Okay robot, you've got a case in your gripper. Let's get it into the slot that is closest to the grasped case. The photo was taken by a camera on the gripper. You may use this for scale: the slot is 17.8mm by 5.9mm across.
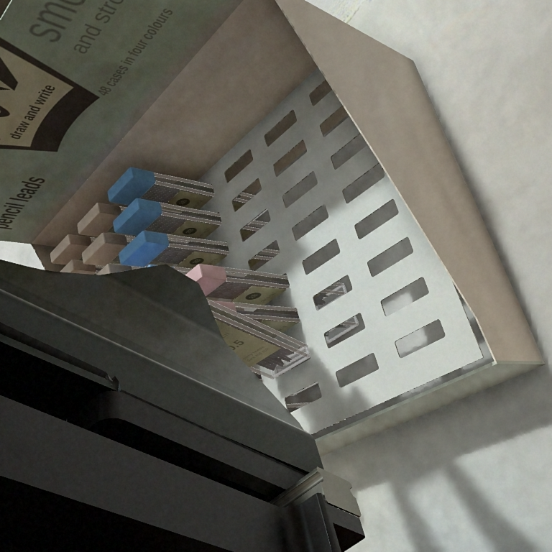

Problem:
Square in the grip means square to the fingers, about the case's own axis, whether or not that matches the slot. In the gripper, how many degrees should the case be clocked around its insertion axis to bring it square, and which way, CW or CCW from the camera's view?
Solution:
9° CCW
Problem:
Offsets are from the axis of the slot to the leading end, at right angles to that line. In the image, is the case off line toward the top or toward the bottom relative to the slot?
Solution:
Toward the bottom
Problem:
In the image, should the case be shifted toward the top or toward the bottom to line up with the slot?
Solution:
Toward the top
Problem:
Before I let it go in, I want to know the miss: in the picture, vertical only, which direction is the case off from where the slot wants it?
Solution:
Down
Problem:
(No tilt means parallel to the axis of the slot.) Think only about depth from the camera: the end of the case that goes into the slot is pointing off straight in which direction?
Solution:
Away from the camera
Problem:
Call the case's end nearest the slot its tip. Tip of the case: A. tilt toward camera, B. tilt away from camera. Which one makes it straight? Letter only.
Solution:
A
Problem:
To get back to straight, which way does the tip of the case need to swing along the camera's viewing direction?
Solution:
Toward the camera
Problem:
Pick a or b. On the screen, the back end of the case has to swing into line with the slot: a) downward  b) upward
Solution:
a
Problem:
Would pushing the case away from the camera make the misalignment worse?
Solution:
No
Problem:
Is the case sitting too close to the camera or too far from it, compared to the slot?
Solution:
Too close
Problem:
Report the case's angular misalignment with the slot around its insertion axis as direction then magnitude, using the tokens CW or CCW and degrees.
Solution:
CCW 6
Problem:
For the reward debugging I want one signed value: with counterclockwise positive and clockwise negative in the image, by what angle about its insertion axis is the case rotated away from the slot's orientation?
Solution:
6°
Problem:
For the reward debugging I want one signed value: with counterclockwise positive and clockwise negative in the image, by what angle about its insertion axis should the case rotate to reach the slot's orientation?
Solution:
-6°
